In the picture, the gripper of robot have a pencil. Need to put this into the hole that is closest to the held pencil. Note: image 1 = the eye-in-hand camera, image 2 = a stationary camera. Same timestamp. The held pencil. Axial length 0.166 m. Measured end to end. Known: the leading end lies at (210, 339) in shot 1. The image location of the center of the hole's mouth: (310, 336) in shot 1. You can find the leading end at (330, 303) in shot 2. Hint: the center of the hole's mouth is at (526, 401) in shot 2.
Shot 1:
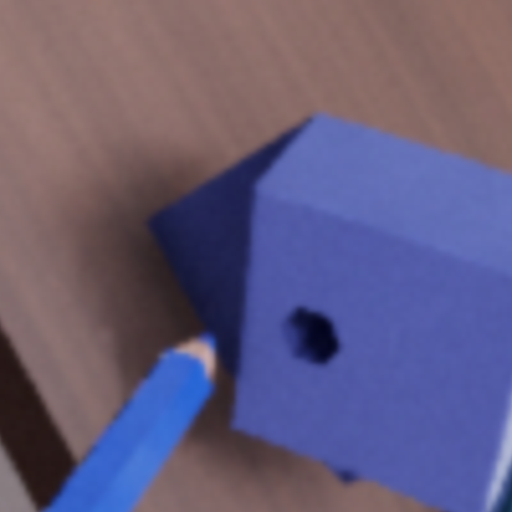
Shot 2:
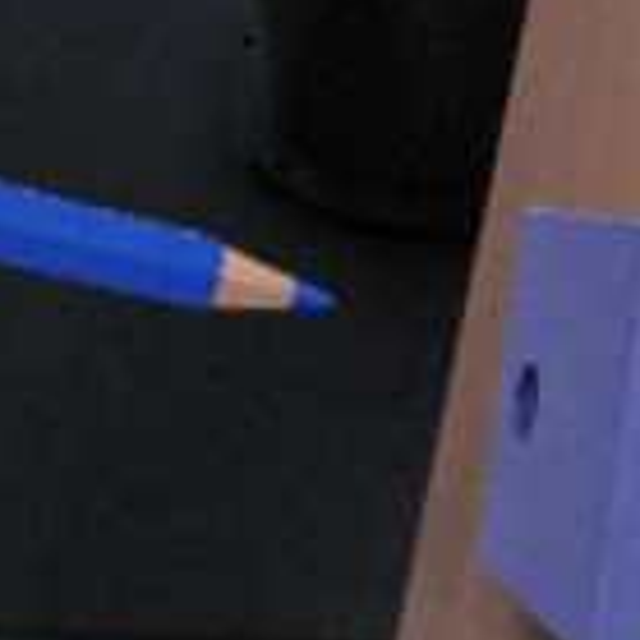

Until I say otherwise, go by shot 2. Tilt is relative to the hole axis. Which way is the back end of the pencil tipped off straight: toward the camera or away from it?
The back end is tipped toward the camera.
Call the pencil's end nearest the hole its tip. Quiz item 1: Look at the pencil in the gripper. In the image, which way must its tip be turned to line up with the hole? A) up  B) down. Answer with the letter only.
A
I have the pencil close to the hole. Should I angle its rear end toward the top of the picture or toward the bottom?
Bottom
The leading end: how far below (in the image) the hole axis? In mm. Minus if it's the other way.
-7.3
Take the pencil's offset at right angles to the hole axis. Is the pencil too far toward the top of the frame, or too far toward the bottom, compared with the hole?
Too far toward the top
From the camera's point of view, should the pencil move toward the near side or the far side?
Toward the near side.
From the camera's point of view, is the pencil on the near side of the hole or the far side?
The far side.
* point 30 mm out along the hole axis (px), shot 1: (227, 454)
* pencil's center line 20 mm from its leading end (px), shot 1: (161, 408)
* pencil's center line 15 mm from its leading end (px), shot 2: (169, 263)
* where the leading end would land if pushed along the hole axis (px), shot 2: (514, 326)
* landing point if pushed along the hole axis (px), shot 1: (261, 274)
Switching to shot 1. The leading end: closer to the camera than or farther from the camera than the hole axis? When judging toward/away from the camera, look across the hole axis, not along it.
closer
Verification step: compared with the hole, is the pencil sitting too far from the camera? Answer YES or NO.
NO
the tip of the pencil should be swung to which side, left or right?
right
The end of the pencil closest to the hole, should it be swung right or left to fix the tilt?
It should be swung right.
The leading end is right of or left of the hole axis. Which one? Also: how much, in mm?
9.5 mm left
